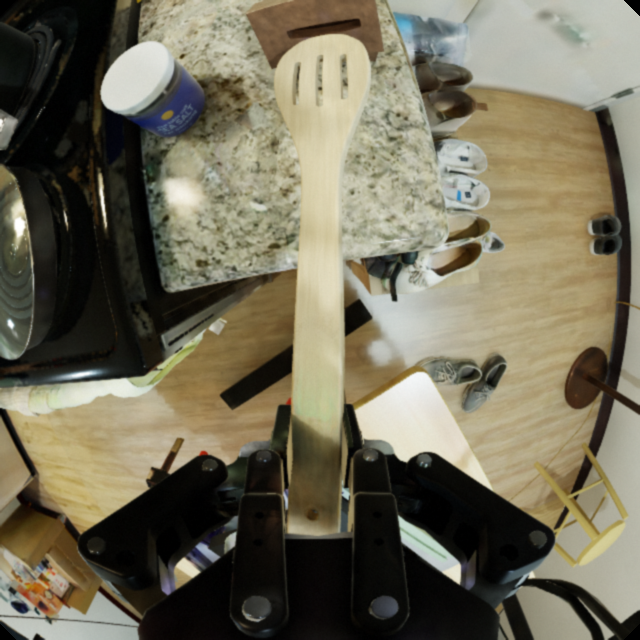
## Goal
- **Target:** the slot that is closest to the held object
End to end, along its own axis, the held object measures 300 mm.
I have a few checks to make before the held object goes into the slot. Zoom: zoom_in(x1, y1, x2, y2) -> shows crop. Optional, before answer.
zoom_in(50, 0, 440, 390)
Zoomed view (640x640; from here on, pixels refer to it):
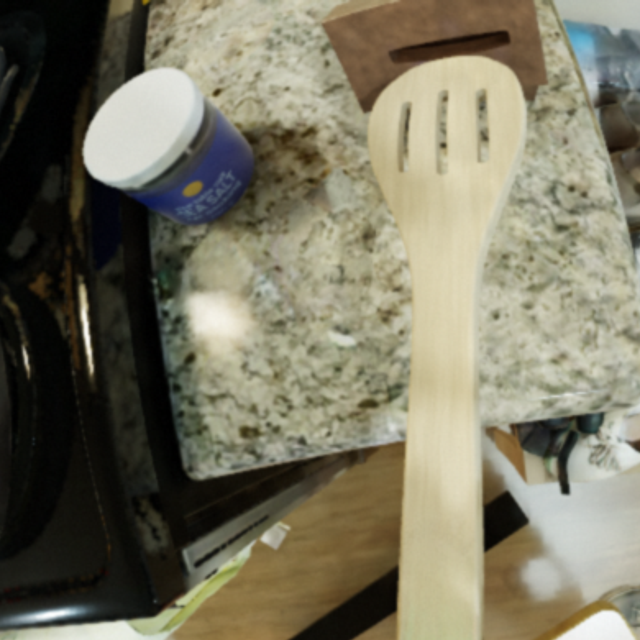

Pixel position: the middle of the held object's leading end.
(448, 61)

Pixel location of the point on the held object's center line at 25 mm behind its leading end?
(447, 95)

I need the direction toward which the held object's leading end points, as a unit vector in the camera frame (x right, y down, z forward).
[0.02, -1.00, 0.04]

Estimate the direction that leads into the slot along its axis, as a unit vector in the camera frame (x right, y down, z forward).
[0.09, -0.96, 0.25]

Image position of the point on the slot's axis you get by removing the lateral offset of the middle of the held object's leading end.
(442, 71)

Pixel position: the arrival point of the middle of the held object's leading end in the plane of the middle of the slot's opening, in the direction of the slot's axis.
(454, 39)

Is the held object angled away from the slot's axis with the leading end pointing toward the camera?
yes

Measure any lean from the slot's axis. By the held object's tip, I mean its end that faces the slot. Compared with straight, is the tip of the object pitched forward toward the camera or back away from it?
The tip is pitched forward toward the camera.

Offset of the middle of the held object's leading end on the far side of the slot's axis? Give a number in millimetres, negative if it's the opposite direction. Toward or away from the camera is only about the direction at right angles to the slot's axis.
-5

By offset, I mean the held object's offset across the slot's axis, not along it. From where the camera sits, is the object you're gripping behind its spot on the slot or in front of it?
In front

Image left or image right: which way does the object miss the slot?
Image right
